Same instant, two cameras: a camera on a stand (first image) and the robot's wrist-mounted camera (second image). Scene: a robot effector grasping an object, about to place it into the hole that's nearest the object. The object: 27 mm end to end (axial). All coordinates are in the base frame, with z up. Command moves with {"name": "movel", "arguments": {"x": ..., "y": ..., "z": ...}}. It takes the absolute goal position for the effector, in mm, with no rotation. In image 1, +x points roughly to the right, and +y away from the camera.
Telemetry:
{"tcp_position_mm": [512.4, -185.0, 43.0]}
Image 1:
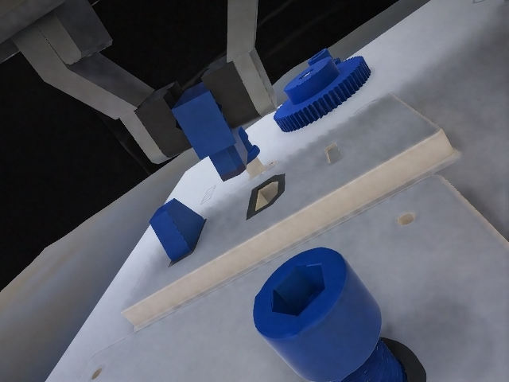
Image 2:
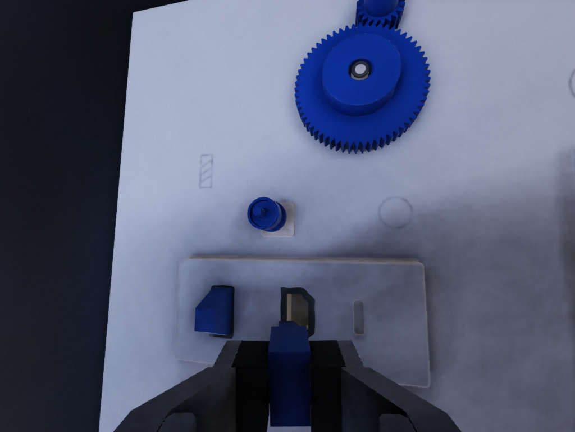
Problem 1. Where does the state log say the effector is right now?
[512.4, -185.0, 43.0]
